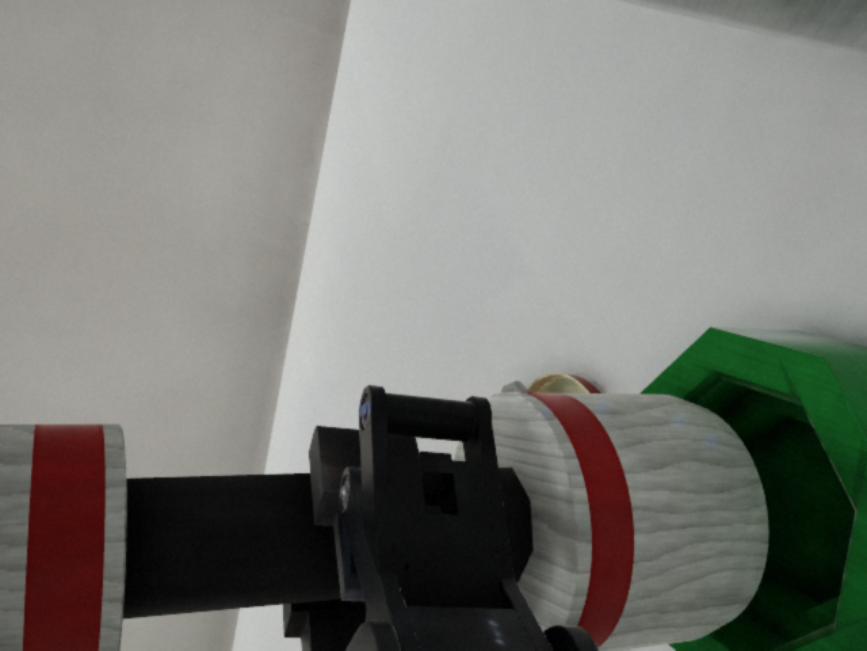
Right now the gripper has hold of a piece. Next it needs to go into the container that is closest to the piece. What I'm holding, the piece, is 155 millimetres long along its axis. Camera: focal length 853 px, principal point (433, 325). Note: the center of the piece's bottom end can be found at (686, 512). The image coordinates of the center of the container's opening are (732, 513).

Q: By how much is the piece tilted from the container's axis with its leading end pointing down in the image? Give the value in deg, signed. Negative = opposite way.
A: +1

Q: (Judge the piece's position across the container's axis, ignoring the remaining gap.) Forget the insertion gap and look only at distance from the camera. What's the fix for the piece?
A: Move it toward the camera.

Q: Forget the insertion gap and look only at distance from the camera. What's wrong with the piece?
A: Too far from the camera.

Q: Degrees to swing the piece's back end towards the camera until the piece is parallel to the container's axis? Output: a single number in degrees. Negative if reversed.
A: +1
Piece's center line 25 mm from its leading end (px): (591, 518)
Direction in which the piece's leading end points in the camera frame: [0.91, 0.04, 0.41]
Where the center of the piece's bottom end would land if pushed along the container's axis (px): (705, 511)
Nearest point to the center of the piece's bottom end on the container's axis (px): (713, 514)
